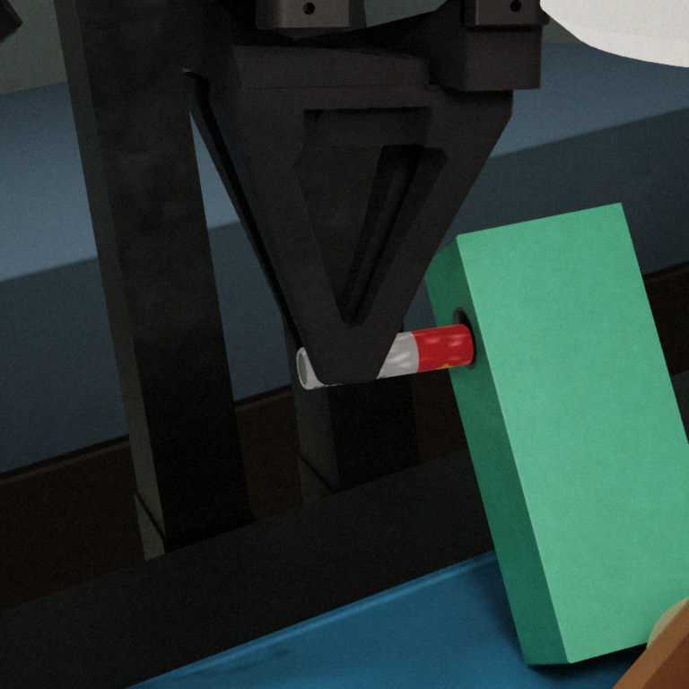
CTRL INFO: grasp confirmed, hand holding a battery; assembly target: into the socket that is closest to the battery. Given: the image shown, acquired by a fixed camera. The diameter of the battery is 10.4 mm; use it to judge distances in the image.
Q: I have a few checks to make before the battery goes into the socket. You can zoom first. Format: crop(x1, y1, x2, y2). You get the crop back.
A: crop(360, 260, 540, 440)
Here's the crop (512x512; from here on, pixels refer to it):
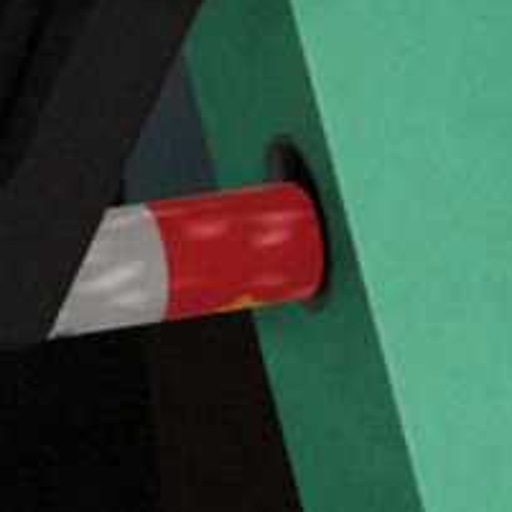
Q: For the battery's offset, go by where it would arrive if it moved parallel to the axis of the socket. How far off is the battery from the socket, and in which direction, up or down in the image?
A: 2 mm down
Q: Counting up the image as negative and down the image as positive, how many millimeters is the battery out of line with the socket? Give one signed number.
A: +2 mm
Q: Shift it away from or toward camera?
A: Away
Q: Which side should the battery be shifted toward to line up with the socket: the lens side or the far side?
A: the far side
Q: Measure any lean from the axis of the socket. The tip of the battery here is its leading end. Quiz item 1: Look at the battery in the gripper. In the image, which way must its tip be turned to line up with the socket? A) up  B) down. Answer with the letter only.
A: A
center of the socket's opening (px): (298,223)
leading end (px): (314,237)
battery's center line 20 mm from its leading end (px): (100,270)
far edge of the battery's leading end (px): (296,241)
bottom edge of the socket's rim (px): (315,304)
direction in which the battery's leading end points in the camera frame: [0.96, -0.14, 0.26]
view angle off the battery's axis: 71.0 deg
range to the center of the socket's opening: 44.3 cm
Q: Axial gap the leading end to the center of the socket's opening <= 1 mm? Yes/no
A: yes
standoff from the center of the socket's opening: 1 mm
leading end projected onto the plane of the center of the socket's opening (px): (320,236)
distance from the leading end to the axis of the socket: 5 mm
